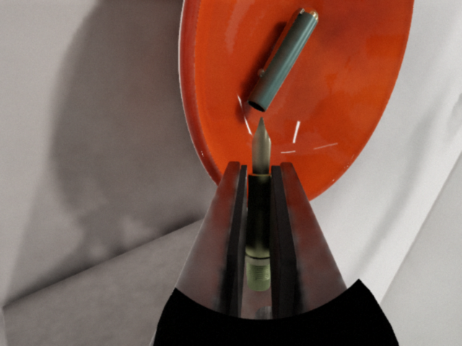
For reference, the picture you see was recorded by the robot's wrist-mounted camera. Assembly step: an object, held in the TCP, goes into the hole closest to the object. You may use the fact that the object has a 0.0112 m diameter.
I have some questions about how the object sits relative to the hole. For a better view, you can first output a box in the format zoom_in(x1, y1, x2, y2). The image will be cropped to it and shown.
zoom_in(130, 86, 390, 346)
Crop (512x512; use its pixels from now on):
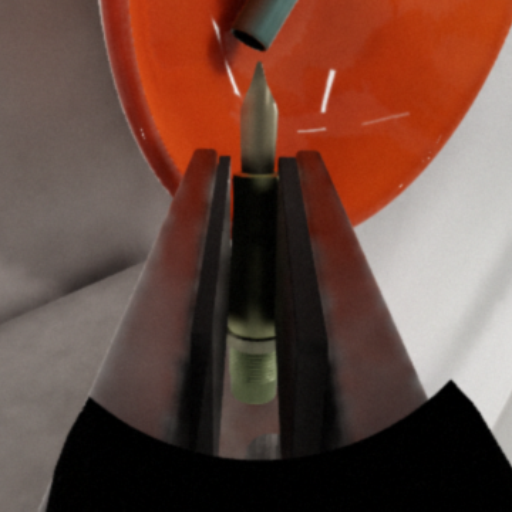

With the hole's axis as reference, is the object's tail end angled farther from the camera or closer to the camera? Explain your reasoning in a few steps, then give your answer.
If it were straight, the object would be seen about 42° from end-on
It's seen about 62° from end-on
Its tail end leans 62 - 42 = 20° farther from the camera, so its leading end points closer to the camera
So: Farther

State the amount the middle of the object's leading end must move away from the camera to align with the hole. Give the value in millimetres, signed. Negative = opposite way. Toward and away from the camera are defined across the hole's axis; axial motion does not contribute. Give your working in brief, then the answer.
Leading end at [253, 393], hole at [274, 458]
Gap along the axis ≈ 21.1 mm
Pushed straight in, it lands at [249, 467]
Its miss has a component of 12.9 px closer to the camera
Scale that way ≈ 4.36 px/mm
Offset = 12.9 / 4.36 = 3.0 mm
So: 3.0
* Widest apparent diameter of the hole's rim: 59 px
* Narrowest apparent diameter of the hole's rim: 50 px
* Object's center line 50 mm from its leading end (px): [258, 123]
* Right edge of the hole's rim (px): [303, 462]
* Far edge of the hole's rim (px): [275, 433]
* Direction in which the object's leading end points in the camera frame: [-0.01, 0.99, 0.14]
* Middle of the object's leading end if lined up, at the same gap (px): [280, 384]
